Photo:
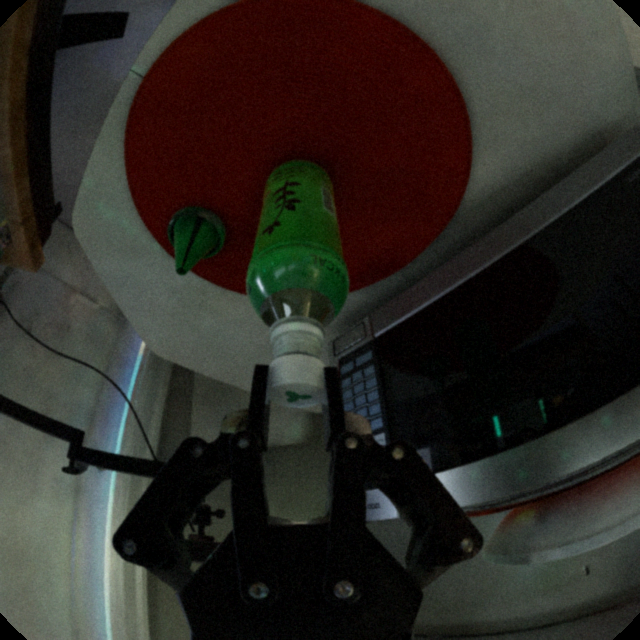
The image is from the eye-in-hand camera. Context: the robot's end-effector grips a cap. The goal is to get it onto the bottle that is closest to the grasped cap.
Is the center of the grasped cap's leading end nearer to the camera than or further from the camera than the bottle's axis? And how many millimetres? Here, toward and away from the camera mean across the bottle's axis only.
3.2 mm nearer
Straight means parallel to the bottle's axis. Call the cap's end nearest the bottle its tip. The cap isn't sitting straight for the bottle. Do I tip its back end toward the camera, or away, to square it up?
Away
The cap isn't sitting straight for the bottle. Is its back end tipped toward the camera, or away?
Toward
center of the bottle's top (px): (297, 362)
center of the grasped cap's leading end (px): (297, 369)
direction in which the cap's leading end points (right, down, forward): [-0.04, -0.77, 0.64]
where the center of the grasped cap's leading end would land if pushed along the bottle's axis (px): (297, 359)
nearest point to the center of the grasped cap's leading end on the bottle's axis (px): (297, 371)
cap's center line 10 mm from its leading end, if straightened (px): (297, 386)
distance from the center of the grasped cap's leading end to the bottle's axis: 3.2 mm
